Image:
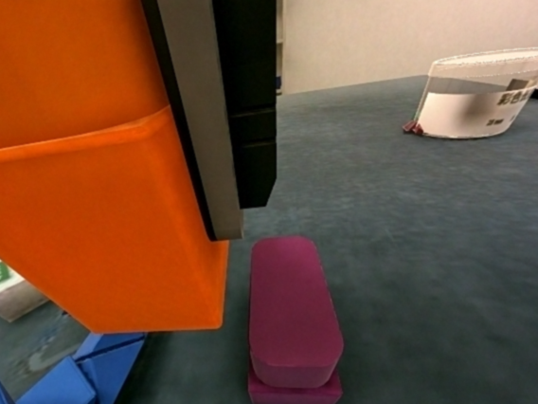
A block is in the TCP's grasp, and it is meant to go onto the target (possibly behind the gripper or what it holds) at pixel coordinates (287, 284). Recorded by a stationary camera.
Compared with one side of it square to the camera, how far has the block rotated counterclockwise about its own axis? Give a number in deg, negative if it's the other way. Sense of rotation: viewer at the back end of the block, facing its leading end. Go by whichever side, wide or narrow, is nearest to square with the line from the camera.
-25

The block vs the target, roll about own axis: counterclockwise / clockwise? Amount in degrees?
Counterclockwise, 3 degrees

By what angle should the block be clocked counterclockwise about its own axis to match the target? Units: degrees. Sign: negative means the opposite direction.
-3

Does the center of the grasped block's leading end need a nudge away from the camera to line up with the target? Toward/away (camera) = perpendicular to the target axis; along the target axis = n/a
No

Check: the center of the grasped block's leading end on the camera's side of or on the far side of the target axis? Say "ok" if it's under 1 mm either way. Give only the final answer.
Far side

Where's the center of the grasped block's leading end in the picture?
(183, 245)

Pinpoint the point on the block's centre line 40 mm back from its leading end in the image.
(117, 87)

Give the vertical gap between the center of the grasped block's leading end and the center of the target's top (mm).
20.3 mm

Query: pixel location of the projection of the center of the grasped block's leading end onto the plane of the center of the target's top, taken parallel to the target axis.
(199, 285)
